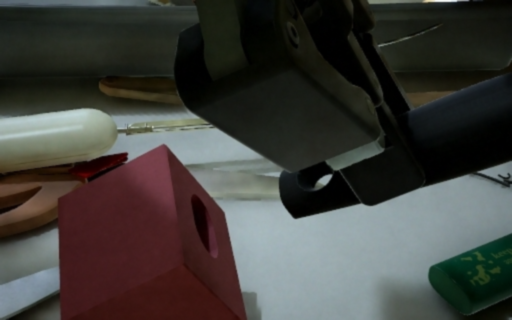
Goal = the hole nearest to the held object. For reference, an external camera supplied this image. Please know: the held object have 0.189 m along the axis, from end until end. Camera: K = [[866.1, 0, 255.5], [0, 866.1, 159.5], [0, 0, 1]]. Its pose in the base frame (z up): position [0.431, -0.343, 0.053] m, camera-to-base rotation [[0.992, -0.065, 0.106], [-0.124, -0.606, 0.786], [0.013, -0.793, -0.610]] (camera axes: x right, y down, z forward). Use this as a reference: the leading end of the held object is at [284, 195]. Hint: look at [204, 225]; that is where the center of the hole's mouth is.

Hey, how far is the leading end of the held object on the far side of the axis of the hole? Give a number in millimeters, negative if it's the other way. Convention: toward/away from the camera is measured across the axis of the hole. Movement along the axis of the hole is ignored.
9.9
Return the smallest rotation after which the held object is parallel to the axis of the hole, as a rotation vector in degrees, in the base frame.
[-5, 0, 8]
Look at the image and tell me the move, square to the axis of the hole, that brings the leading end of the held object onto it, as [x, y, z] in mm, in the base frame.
[-4.1, -5.9, 7.4]
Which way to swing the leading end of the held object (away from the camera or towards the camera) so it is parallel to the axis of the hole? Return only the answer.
towards
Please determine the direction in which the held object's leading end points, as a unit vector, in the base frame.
[-0.87, 0.16, -0.47]
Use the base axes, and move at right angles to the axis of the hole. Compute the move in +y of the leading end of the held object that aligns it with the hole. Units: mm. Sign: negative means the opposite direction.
-5.9
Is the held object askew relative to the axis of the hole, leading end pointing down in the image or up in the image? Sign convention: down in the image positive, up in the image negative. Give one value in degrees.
-6
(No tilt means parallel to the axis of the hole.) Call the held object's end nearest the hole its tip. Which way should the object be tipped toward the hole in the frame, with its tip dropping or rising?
dropping
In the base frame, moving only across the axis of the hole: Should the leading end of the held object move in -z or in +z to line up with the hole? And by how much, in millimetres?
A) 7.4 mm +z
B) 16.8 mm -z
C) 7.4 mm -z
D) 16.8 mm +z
A
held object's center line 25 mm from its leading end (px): [352, 171]
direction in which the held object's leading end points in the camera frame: [-0.89, 0.33, 0.33]
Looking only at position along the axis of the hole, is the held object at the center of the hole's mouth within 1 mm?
no
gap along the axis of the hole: 27.3 mm
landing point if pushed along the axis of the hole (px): [215, 229]
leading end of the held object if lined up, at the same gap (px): [276, 190]
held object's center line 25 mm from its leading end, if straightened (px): [350, 163]
